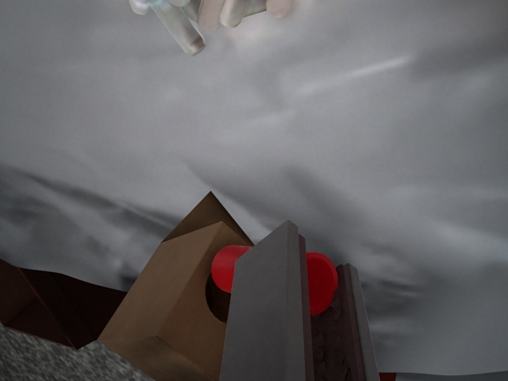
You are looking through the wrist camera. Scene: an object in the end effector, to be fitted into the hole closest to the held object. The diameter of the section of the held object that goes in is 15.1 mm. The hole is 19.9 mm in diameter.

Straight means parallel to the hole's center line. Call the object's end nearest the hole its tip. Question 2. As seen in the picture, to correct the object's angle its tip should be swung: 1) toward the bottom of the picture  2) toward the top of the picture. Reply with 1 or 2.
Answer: 1
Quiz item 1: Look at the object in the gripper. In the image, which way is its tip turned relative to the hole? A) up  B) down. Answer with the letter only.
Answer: A
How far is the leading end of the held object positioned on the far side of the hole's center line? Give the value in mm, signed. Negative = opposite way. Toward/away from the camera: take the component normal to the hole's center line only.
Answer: -1.6
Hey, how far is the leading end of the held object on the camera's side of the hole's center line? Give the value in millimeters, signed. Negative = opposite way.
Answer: 1.6
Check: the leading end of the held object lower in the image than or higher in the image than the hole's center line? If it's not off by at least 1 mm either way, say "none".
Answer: Higher
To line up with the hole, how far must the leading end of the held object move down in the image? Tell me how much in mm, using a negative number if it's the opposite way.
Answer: 7.6
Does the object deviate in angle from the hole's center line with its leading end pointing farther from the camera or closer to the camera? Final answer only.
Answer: Farther
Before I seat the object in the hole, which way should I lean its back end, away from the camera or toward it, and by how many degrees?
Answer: Away from the camera, by 9 degrees.
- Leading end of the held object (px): (231, 268)
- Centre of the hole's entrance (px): (231, 292)
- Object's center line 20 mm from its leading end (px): (263, 274)
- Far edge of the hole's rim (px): (254, 287)
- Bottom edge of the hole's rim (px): (236, 323)
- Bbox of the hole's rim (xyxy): [205, 262, 255, 324]
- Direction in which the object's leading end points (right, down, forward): [-0.50, 0.05, 0.86]
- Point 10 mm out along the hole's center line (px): (249, 289)
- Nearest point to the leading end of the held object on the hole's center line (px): (239, 291)
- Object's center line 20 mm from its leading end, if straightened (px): (270, 259)
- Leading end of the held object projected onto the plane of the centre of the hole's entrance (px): (223, 270)
